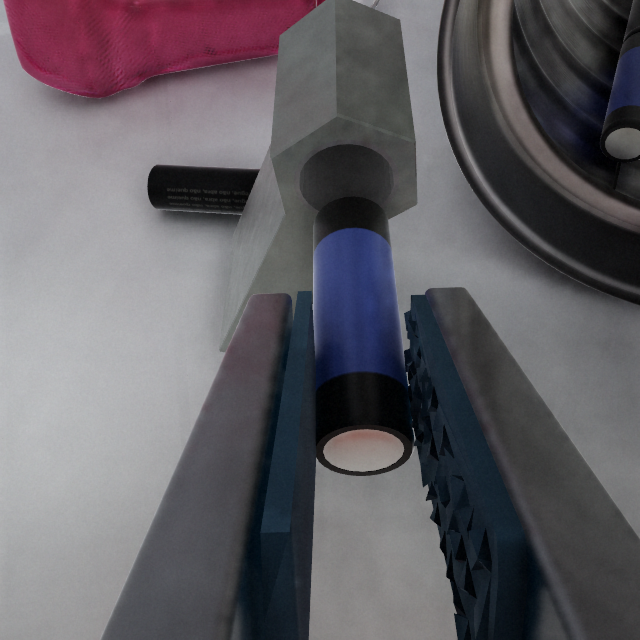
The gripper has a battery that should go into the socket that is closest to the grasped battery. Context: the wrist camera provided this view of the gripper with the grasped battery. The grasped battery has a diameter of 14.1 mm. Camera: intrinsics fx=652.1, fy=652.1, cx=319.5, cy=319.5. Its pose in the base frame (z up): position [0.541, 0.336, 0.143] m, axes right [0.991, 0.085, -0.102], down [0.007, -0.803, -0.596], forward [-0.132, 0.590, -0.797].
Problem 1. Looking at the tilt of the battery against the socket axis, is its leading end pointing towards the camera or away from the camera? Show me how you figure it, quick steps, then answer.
Leading end at (350, 220)
50 mm back along its center line: (363, 449)
If it were straight, that would be at (358, 466)
The difference has a component of 15.3 px towards the camera
At about 3.03 px/mm, that's 15.3 / 3.03 = 5.0 mm
Its back end leans asin(5.0 / 50) = 6° that way, so its leading end points away from the camera
Answer: Away

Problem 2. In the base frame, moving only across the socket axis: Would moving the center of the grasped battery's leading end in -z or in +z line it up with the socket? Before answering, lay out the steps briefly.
Move right ≈ -0.6 mm, along [1.00, 0.08, -0.05]
Move away from the camera ≈ -5.9 mm, along [-0.05, 0.00, -1.00]
z: -0.6 × -0.05 + -5.9 × -1.0 = 5.9 mm
Answer: +z

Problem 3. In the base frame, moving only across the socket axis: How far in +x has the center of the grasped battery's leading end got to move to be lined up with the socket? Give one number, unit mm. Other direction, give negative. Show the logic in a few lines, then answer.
Move right ≈ -0.6 mm, along [1.00, 0.08, -0.05]
Move away from the camera ≈ -5.9 mm, along [-0.05, 0.00, -1.00]
x: -0.6 × 1.0 + -5.9 × -0.05 = -0.3 mm
Answer: -0.3

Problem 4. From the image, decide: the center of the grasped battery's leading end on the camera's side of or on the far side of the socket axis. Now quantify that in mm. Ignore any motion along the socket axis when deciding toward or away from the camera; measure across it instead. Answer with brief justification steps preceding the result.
Leading end at (350, 220), socket at (346, 182)
Gap along the axis ≈ 4.0 mm
Pushed straight in, it lands at (350, 205)
Its miss has a component of 23.2 px away from the camera
Scale that way ≈ 3.95 px/mm
Offset = 23.2 / 3.95 = 5.9 mm
Answer: Far side, 5.9 mm

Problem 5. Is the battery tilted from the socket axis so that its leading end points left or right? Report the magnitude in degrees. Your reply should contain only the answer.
Left, 1°

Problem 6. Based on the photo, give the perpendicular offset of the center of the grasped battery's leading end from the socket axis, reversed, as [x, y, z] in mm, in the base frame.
[-0.3, 0.0, 5.9]

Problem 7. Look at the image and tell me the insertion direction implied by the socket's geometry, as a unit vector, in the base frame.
[-0.08, 1.00, 0.00]
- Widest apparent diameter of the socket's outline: 95 px
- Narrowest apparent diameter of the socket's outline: 72 px
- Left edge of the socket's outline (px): (298, 184)
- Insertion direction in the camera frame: [0.01, -0.80, 0.60]
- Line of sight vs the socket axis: 41°
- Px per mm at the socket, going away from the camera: 4.1
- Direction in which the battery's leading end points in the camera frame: [0.00, -0.74, 0.68]
